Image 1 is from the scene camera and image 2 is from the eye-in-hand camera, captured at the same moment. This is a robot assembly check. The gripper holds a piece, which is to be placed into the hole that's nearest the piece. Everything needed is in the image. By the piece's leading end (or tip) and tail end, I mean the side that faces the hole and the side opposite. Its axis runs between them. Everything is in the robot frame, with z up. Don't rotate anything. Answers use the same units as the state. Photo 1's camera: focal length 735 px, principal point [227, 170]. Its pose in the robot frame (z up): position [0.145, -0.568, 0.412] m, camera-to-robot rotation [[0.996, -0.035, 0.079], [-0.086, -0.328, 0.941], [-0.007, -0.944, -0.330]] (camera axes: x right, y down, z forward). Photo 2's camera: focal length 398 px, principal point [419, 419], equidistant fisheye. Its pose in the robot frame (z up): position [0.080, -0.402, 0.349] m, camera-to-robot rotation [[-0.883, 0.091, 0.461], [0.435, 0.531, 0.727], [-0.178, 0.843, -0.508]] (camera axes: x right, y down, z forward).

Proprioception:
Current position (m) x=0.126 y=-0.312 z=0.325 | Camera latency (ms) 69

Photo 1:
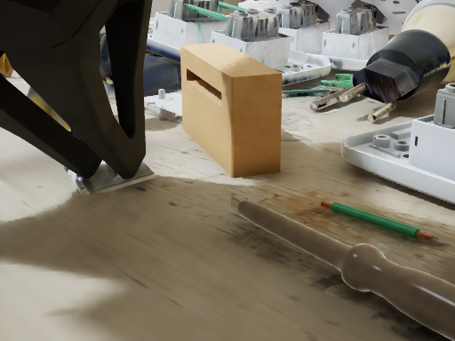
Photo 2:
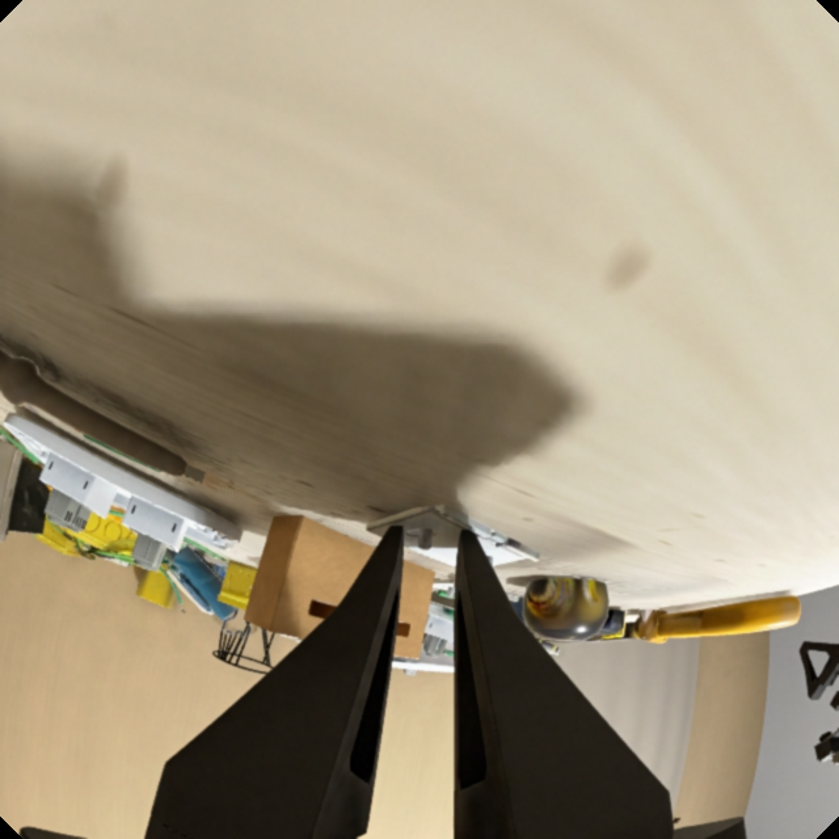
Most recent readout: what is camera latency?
69 ms
